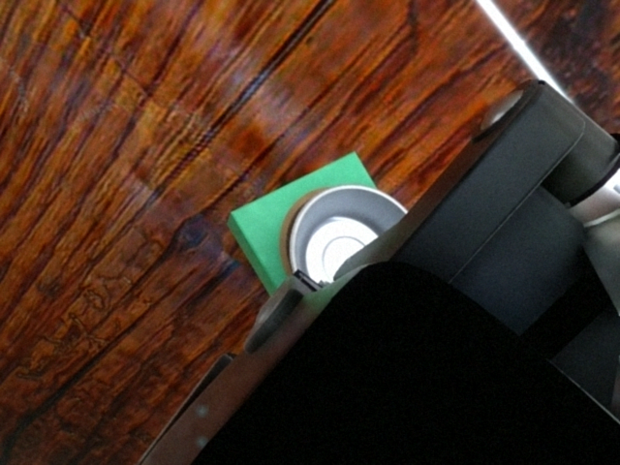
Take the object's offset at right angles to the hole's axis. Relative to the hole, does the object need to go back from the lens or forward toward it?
Back from the lens, 3.5 mm.
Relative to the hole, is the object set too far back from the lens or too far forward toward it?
Too far forward toward the lens, 3.5 mm.
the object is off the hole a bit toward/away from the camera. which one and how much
toward, 3.5 mm
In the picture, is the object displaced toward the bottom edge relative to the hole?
Yes
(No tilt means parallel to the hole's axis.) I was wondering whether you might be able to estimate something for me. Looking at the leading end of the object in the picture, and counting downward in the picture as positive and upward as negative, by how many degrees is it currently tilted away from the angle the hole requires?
+7°
